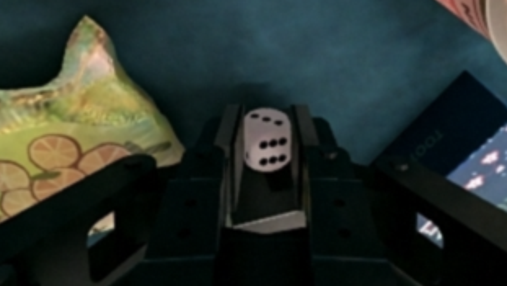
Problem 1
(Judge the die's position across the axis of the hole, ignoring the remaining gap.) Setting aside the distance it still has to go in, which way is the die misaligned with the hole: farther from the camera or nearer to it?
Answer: Farther
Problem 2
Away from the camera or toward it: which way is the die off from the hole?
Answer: away
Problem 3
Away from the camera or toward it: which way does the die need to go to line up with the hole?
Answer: toward
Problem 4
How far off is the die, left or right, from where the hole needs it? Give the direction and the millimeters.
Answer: 9 mm left
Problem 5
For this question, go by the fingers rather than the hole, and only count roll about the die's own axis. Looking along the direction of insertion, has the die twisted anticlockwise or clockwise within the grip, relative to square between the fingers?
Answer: anticlockwise
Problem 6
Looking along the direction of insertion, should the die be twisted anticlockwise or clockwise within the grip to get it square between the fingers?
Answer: clockwise
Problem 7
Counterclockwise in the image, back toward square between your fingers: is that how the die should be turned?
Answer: No
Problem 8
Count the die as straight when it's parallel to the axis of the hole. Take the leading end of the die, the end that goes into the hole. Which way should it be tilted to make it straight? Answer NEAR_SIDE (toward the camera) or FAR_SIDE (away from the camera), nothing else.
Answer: FAR_SIDE
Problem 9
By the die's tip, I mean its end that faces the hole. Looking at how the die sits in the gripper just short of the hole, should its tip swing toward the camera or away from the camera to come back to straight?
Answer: Its tip should swing 8.7° away from the camera.
